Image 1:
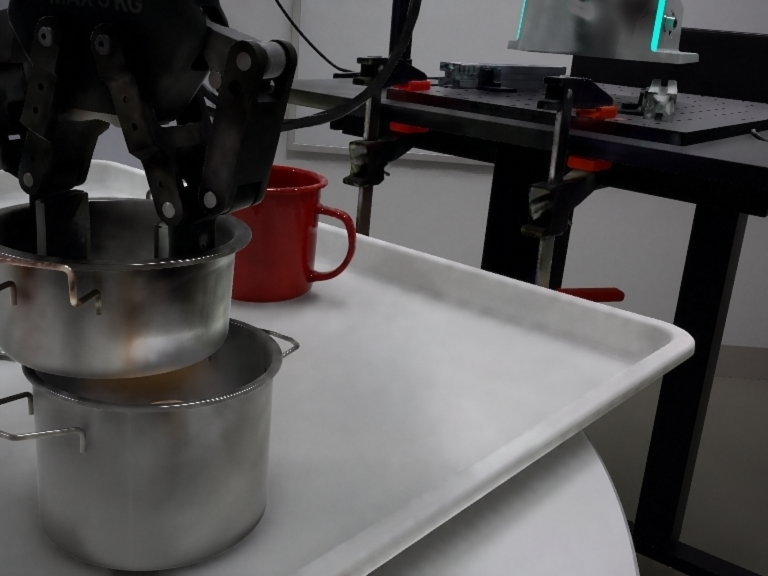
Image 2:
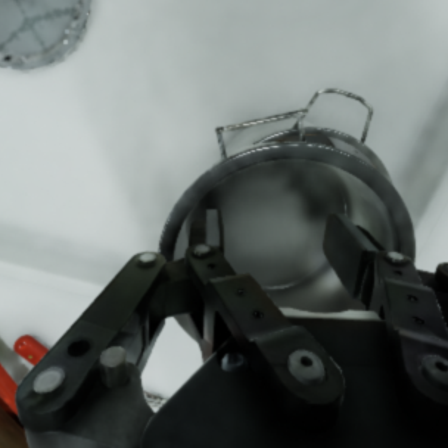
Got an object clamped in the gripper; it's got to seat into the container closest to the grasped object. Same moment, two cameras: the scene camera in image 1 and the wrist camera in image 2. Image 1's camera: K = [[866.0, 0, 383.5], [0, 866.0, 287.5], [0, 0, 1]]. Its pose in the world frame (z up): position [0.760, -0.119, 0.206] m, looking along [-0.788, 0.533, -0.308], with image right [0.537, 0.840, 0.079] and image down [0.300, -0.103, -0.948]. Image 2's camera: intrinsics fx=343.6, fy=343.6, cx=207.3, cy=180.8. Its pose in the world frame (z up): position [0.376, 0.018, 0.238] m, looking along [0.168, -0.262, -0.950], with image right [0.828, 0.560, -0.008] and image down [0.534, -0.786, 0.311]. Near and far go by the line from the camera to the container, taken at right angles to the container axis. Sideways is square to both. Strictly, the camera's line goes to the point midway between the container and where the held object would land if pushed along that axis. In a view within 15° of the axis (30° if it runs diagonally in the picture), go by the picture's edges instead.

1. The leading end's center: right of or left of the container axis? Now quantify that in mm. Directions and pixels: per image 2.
Left, 17 mm
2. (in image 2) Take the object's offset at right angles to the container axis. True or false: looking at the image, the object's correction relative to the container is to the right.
True
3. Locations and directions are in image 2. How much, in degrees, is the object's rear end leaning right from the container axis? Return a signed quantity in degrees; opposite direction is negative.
0.2
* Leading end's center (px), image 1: x=116, y=338
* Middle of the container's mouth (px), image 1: x=156, y=351
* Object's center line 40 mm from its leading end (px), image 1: x=115, y=239
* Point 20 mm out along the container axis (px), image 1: x=156, y=302
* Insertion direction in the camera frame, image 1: [-0.08, 0.95, 0.31]
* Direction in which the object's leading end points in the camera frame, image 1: [-0.08, 0.95, 0.30]
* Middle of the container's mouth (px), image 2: x=302, y=219
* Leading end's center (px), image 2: x=267, y=221
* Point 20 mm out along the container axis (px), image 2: x=313, y=237
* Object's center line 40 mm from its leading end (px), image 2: x=282, y=262
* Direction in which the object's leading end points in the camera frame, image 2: [0.01, -0.30, 0.95]
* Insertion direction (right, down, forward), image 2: [0.01, -0.31, 0.95]
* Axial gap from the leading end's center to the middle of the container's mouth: 2 mm
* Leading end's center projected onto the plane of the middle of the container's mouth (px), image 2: x=267, y=220
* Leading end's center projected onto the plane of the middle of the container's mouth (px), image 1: x=116, y=342
